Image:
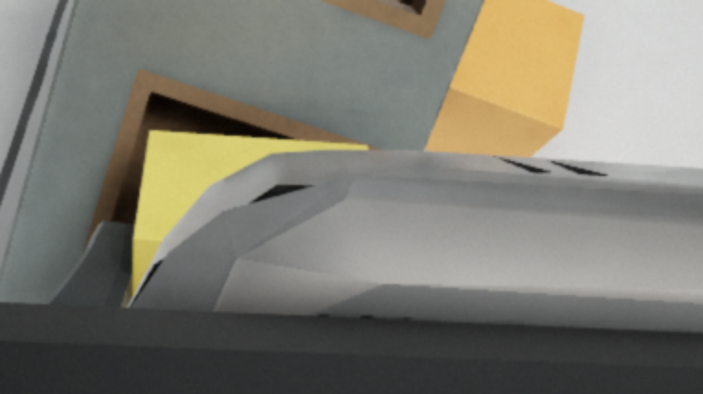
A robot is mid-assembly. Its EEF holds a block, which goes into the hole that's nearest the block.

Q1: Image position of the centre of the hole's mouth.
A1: [224, 228]
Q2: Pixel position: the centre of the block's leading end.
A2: [251, 233]
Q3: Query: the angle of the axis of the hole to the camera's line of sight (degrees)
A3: 20
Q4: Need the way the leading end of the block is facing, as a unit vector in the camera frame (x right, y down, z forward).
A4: [-0.09, -0.51, 0.86]
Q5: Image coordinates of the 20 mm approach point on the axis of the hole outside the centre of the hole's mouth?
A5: [224, 265]
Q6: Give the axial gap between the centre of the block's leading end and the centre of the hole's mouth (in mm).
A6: 13.2
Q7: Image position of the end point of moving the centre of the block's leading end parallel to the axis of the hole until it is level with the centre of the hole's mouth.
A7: [250, 210]
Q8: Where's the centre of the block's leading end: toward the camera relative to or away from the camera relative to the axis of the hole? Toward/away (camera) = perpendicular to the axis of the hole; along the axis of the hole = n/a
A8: Toward
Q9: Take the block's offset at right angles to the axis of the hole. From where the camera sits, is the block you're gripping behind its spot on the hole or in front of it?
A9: In front
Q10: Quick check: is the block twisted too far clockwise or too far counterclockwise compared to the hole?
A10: counterclockwise
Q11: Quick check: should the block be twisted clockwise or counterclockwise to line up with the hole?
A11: clockwise
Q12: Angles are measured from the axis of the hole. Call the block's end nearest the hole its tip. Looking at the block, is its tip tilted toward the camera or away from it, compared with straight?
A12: toward
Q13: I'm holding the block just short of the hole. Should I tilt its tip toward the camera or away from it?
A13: Away from the camera.
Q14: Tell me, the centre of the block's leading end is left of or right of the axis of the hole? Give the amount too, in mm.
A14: 5.3 mm right
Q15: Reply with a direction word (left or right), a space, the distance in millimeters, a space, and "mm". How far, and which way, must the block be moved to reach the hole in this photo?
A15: left 5.3 mm
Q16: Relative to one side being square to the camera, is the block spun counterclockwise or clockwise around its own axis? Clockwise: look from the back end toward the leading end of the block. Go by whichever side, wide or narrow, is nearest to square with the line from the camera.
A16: Clockwise
